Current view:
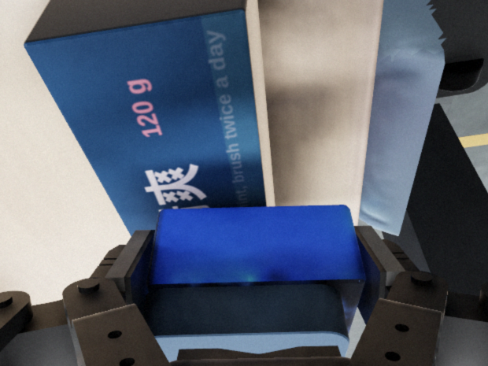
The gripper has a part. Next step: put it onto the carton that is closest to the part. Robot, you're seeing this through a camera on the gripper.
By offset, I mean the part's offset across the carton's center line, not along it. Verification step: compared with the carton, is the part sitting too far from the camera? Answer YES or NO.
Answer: YES
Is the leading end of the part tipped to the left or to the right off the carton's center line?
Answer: Right
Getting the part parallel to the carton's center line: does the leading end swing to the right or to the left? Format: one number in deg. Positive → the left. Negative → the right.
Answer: 4.0
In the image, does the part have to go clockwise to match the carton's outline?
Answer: No.
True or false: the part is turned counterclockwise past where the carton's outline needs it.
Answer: False
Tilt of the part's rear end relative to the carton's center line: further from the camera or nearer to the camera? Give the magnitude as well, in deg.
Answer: Nearer, 5.5°
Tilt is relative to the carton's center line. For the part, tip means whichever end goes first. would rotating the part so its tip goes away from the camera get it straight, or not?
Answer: no
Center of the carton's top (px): (197, 223)
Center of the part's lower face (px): (252, 260)
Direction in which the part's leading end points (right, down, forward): [-0.02, -0.71, 0.70]
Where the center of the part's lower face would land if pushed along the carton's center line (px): (250, 237)
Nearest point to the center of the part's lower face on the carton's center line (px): (198, 247)
